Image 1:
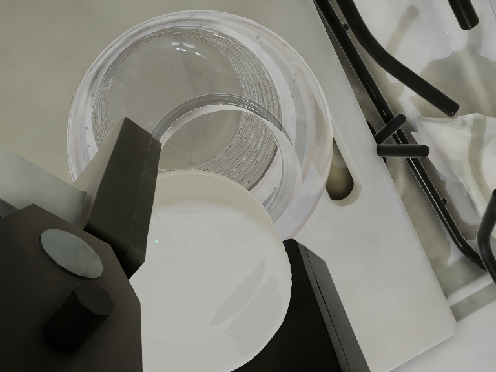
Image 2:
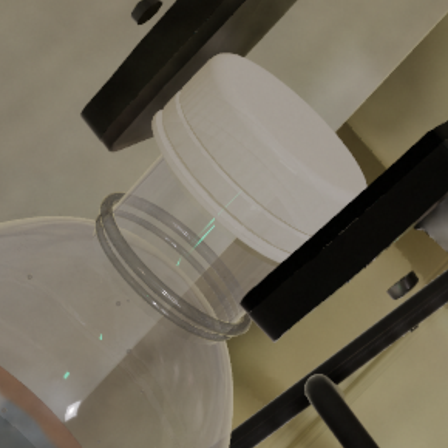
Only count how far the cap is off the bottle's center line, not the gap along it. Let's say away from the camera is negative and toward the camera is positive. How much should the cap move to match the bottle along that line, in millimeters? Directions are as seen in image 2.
-12.1 mm
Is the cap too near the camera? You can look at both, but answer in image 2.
Yes
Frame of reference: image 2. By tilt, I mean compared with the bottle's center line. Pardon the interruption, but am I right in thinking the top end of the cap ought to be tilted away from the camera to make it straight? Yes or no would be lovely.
Yes
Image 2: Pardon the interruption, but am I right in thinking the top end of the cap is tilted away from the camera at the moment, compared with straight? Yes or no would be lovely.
No
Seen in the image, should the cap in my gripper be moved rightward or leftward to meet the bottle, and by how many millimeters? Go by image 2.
Rightward, 1.3 mm
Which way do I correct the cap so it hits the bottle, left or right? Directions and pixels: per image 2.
right
